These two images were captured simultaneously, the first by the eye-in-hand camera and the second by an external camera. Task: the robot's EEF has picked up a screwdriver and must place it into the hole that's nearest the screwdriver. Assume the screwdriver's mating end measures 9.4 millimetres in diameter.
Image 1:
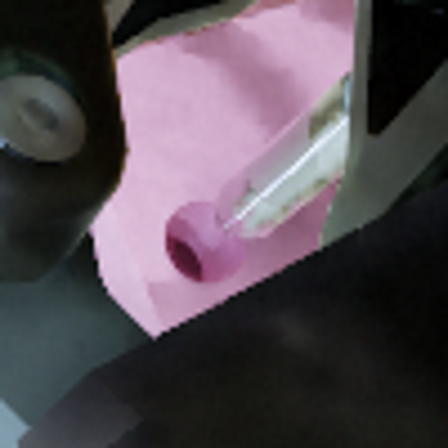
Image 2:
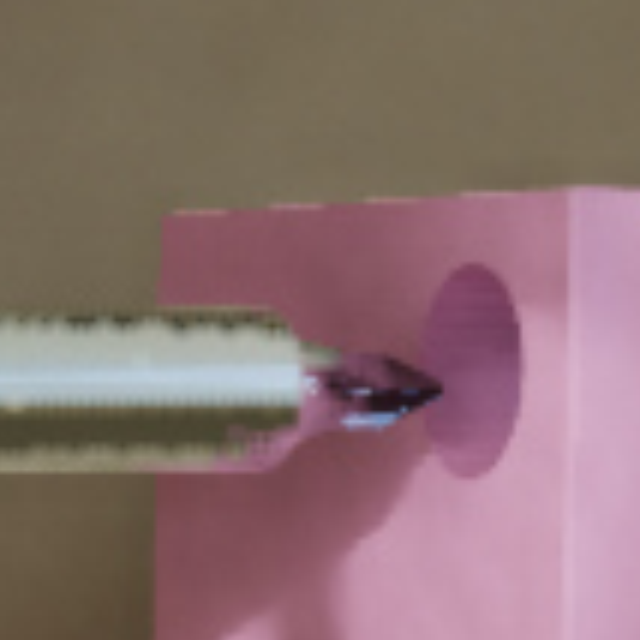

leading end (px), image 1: x=220, y=229
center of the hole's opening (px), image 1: x=205, y=242
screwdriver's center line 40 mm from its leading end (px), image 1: x=322, y=143
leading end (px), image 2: x=439, y=388
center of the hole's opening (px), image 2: x=470, y=371
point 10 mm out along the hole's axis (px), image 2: x=318, y=367
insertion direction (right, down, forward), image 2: [0.87, 0.00, 0.50]
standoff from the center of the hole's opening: 0.5 mm
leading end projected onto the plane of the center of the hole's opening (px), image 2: x=447, y=389
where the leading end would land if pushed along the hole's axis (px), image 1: x=219, y=230
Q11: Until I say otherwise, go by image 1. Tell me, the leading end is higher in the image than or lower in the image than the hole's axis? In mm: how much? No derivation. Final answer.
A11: higher, 2.2 mm
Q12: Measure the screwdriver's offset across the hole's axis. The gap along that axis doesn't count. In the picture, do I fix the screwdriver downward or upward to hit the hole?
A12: Fix it downward in the picture.
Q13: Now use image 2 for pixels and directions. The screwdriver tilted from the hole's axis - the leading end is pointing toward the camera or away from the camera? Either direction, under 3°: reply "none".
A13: none
